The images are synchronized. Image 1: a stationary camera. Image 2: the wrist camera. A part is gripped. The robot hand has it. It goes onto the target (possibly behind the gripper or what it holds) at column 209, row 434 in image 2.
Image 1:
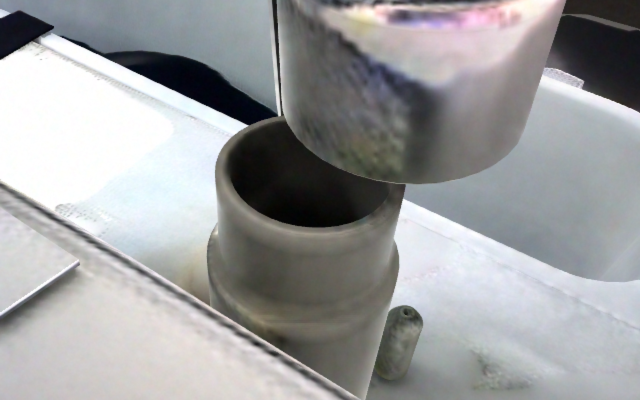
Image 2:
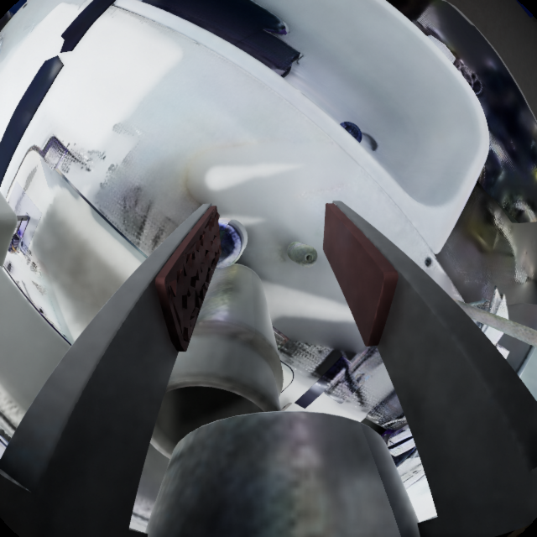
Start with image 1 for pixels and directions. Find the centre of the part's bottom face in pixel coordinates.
(401, 101)
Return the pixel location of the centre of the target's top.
(311, 169)
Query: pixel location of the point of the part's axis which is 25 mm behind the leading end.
(412, 15)
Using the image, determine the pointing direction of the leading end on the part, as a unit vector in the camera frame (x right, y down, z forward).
[-0.01, 0.69, 0.72]
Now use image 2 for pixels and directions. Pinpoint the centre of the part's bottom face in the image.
(280, 479)
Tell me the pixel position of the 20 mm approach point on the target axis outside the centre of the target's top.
(203, 478)
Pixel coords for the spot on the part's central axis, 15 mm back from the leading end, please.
(282, 522)
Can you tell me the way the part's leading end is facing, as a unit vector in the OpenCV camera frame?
[0.00, -0.22, 0.97]
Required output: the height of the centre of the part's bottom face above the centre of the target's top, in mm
21.3 mm
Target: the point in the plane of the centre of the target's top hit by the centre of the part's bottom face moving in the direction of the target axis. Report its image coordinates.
(273, 431)
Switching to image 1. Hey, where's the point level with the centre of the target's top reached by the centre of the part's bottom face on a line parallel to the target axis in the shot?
(389, 163)
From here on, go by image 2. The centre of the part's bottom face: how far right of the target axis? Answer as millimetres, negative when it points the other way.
22.9
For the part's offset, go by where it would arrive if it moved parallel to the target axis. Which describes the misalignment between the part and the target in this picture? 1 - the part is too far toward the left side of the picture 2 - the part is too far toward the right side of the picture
2
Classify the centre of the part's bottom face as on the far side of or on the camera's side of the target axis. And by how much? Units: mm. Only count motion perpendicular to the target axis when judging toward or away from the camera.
Camera's side, 2.7 mm
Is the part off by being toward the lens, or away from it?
Toward the lens, 2.7 mm.
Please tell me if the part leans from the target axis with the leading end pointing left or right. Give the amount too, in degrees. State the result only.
Right, 4°
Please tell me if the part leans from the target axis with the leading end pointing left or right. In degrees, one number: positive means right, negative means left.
4
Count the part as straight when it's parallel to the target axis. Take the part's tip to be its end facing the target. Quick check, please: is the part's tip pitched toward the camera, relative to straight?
Yes
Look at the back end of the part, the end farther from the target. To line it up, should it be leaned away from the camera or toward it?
Toward it
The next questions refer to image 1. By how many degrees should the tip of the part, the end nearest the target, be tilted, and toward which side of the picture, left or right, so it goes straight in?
4° to the left
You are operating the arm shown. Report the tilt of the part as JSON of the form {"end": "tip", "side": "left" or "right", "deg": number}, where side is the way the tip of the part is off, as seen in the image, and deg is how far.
{"end": "tip", "side": "right", "deg": 4}
